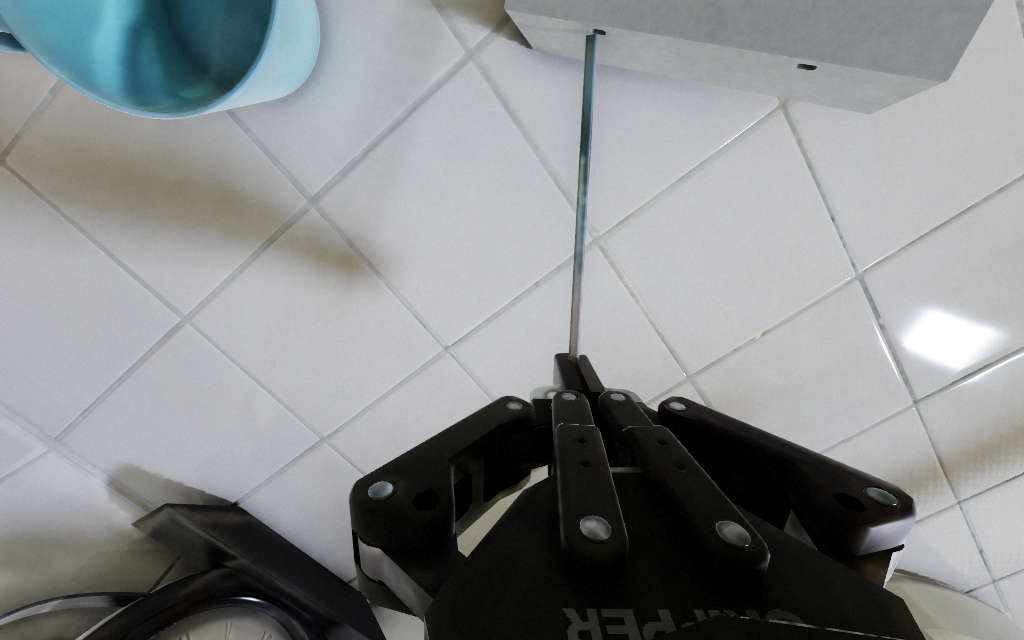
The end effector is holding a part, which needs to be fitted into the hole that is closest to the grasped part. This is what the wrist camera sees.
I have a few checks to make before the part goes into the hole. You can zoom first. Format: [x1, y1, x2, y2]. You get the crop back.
[540, 10, 660, 130]
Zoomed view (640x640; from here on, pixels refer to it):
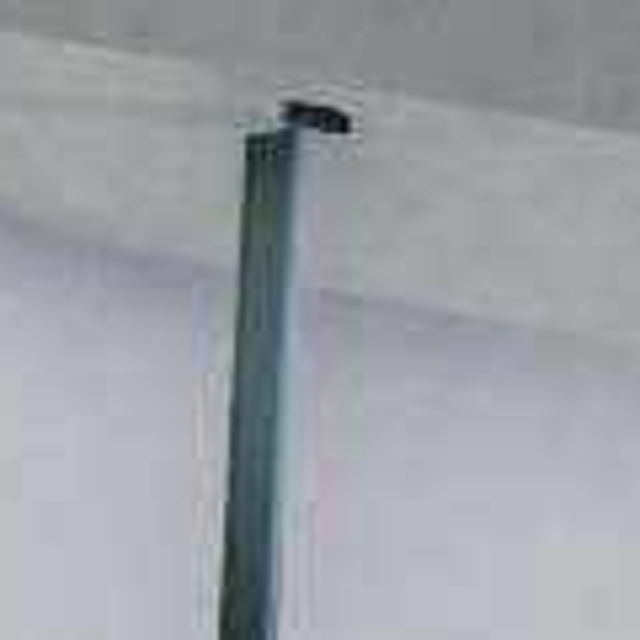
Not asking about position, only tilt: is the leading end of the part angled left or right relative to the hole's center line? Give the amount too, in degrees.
left, 13 deg
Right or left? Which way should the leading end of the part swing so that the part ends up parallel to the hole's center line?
right
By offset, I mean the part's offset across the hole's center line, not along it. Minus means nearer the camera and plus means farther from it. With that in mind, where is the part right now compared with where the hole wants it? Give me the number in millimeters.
+2.0 mm
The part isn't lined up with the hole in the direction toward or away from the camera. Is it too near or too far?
Too far
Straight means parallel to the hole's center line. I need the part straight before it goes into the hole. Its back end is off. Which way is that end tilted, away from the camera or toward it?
Toward the camera.
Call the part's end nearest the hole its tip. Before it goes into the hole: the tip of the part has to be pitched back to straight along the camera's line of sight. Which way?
Toward the lens
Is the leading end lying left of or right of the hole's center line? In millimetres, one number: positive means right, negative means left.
-1.8
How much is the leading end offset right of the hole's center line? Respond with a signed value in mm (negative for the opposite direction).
-1.8
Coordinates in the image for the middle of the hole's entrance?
[308, 116]
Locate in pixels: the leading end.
[275, 142]
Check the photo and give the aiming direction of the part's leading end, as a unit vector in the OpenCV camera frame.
[0.03, -0.99, -0.12]
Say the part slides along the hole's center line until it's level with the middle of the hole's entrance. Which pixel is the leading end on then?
[281, 120]
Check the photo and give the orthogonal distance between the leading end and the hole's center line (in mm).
2.7 mm
